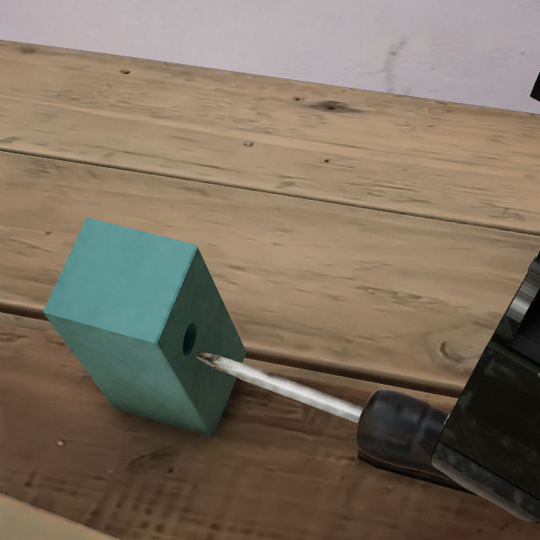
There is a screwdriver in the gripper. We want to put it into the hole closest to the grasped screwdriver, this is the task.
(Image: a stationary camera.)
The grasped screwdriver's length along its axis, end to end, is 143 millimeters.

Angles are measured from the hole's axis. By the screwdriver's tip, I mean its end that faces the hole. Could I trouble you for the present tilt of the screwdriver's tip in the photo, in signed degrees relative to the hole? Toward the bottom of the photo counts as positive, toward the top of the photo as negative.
-5°

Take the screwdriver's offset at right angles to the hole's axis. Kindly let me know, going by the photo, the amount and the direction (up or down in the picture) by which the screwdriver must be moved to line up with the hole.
Up, 3.7 mm

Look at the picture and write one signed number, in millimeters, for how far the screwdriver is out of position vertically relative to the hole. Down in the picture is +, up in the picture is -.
+3.7 mm

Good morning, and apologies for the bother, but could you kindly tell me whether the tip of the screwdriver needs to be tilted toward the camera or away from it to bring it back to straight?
Toward

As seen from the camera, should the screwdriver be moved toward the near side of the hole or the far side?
near

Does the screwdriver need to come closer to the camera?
Yes.
